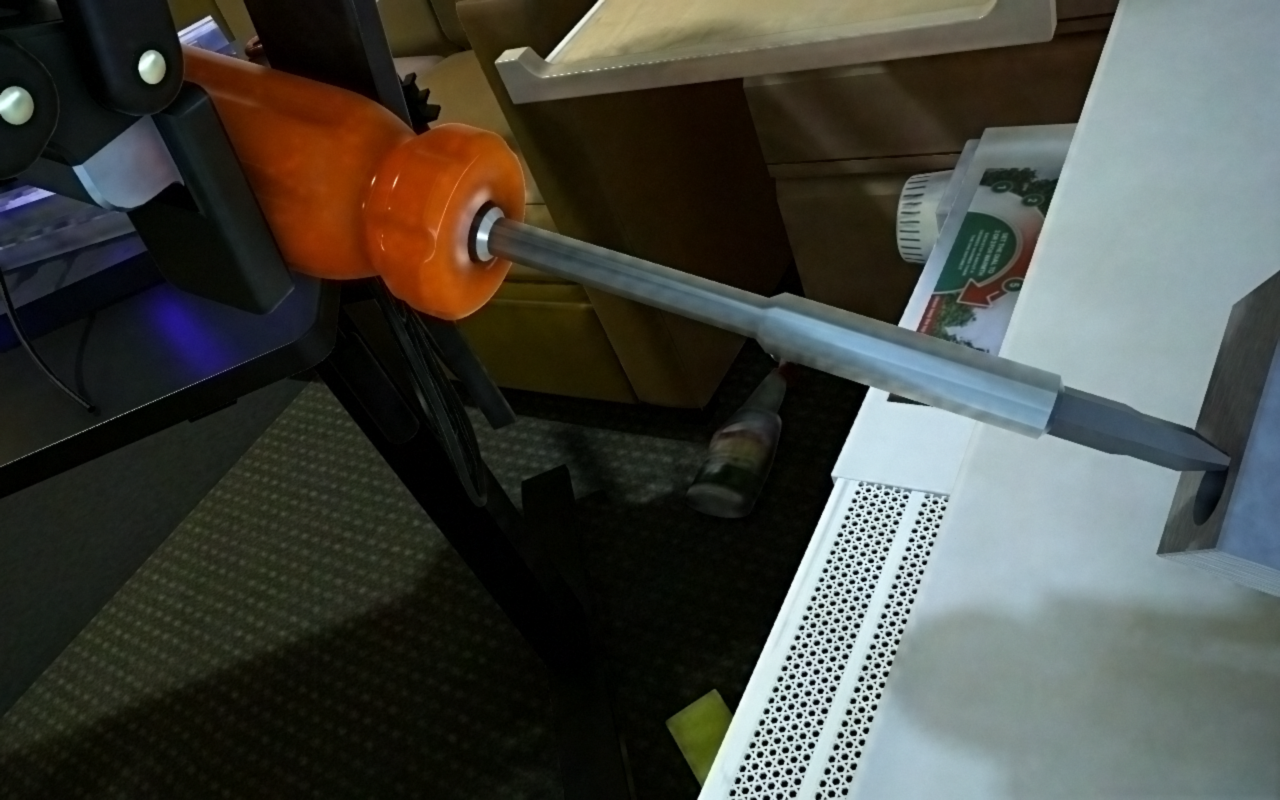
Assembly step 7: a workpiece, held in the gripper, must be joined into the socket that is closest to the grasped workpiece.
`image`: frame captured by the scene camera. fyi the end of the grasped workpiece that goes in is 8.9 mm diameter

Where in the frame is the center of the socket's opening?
[1210, 488]
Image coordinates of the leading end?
[1227, 462]
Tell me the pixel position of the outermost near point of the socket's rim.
[1222, 492]
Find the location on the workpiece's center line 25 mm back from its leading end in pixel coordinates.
[1022, 399]
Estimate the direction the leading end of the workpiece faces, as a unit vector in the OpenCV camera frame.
[0.91, 0.32, -0.27]
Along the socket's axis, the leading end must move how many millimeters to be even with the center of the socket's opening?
1.4 mm
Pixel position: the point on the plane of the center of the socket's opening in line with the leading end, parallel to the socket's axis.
[1238, 466]
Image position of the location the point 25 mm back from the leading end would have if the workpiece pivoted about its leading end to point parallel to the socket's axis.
[1021, 400]
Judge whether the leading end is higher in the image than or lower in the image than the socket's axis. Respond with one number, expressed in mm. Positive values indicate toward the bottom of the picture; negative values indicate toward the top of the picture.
-3.7
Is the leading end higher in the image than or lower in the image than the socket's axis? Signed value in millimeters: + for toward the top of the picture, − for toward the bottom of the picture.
3.7
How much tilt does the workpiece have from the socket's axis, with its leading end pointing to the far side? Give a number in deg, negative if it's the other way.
0.1
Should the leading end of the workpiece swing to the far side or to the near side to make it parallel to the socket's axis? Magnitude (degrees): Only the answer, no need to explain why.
0.1 deg to the near side
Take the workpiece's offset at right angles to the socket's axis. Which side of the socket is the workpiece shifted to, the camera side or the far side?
The camera side, 7.6 mm.
